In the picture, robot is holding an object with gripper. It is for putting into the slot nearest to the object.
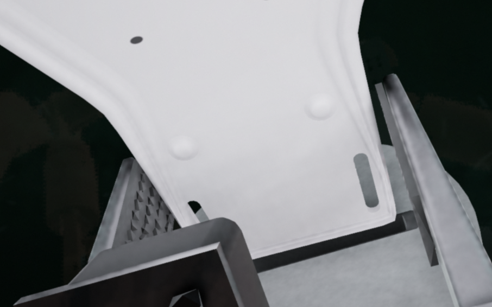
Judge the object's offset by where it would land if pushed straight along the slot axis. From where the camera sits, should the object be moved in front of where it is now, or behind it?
behind
